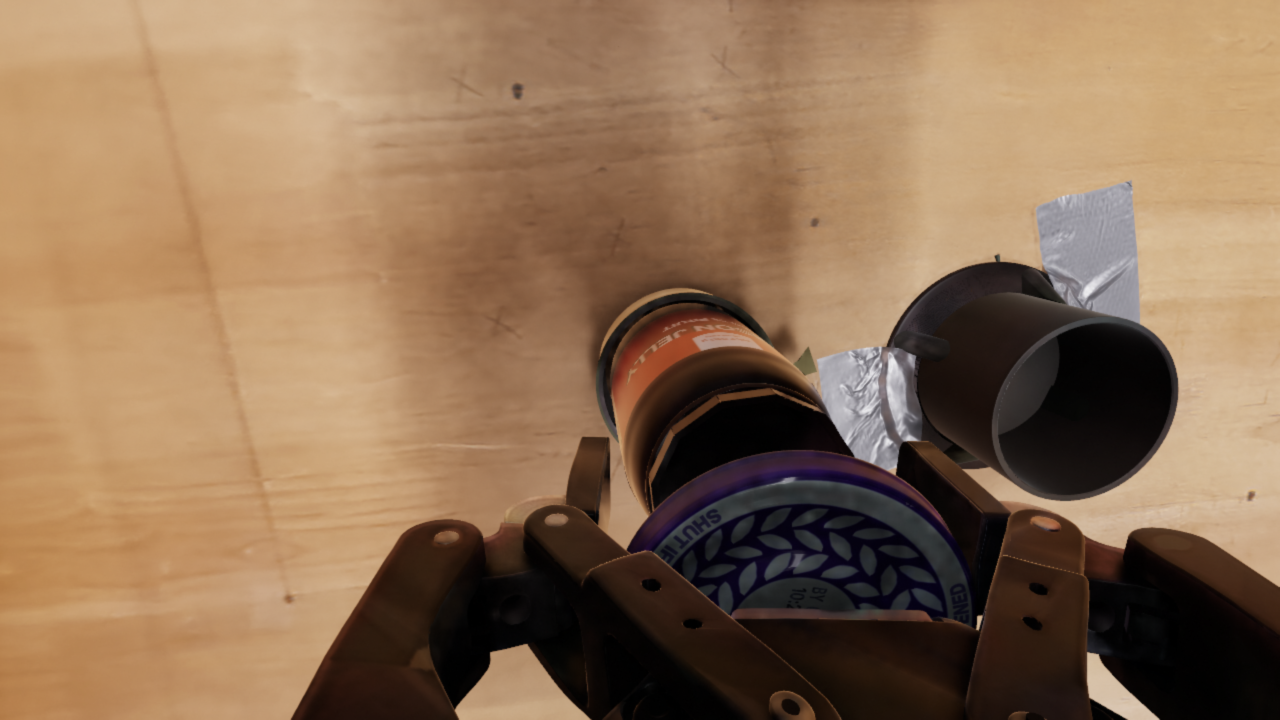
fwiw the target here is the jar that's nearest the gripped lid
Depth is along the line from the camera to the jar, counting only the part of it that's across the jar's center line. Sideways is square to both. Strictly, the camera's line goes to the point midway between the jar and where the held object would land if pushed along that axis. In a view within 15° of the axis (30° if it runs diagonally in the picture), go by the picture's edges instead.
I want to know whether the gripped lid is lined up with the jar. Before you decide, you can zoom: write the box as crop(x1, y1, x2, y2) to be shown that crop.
crop(490, 140, 1070, 720)
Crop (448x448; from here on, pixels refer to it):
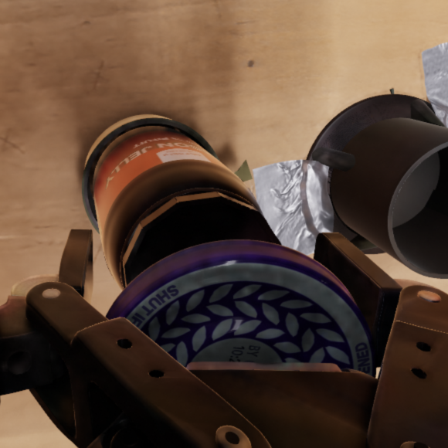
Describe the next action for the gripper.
Swing the gripped lid's tail end 6 degrees right, pivoting on its leading end. Shift the gripped lid 7 mm right and 10 mm away from the camera. Then push it straight on.
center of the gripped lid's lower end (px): (229, 362)
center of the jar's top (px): (205, 274)
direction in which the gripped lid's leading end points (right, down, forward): [0.00, -0.28, 0.96]
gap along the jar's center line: 60 mm
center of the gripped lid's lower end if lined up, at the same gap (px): (268, 379)
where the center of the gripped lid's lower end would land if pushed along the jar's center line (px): (178, 261)
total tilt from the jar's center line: 6 degrees
